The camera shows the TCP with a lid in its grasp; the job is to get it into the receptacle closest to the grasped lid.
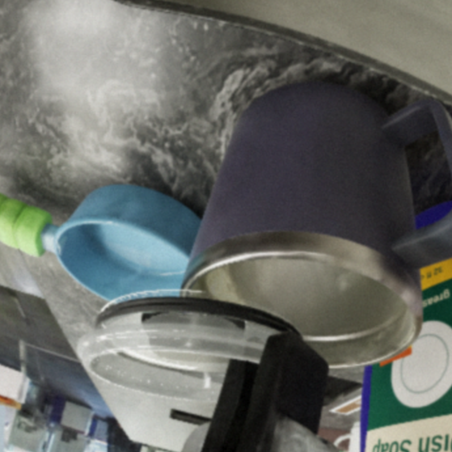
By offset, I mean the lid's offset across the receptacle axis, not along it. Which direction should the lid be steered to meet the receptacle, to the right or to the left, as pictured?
It should be steered to the right.
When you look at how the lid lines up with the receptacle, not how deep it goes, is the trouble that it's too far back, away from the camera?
Yes
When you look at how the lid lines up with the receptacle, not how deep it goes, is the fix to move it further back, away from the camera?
No
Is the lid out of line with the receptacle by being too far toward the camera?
No
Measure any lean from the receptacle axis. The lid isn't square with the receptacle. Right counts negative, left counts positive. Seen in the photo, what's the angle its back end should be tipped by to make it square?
8°
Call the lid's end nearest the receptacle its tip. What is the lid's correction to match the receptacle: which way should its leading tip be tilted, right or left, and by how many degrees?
Right, 8 degrees
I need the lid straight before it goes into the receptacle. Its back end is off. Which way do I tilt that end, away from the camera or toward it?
Toward the camera.
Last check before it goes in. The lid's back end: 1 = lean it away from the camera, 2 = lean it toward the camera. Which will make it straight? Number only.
2
